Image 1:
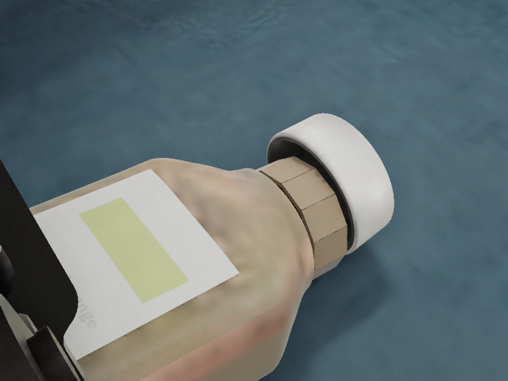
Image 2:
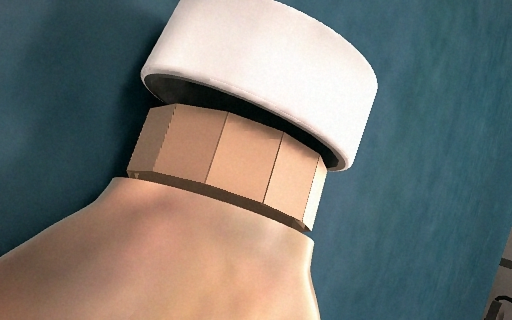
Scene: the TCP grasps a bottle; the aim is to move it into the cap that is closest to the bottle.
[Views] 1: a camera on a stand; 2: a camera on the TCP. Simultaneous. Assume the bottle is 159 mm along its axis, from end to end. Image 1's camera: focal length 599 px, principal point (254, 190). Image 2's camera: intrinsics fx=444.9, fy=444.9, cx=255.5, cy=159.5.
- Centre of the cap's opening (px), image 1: (308, 196)
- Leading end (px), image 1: (306, 212)
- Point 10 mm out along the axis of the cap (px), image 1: (282, 213)
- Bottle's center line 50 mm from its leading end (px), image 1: (157, 286)
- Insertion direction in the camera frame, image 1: [0.80, -0.48, 0.37]
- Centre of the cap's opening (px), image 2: (244, 127)
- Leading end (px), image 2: (236, 146)
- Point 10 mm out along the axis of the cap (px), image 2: (222, 176)
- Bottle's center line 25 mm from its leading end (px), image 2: (196, 274)
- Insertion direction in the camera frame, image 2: [0.39, -0.91, 0.14]
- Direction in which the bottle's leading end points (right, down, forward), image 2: [0.28, -0.93, 0.25]
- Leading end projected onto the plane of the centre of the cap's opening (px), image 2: (243, 131)
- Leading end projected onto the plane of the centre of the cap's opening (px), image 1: (314, 207)
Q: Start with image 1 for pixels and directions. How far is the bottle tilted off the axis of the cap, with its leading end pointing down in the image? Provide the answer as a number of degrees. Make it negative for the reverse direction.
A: 6
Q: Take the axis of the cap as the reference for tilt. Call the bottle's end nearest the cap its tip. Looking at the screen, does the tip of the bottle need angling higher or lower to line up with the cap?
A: Higher
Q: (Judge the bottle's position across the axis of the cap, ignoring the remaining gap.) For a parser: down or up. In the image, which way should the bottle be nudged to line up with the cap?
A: up
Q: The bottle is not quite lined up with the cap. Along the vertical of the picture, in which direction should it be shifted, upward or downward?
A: Upward
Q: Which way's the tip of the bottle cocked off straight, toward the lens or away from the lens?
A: Away
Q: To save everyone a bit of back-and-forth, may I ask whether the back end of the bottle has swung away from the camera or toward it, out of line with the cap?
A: Toward
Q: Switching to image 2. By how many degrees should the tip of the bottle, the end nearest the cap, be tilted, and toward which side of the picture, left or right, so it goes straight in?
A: 6° to the right
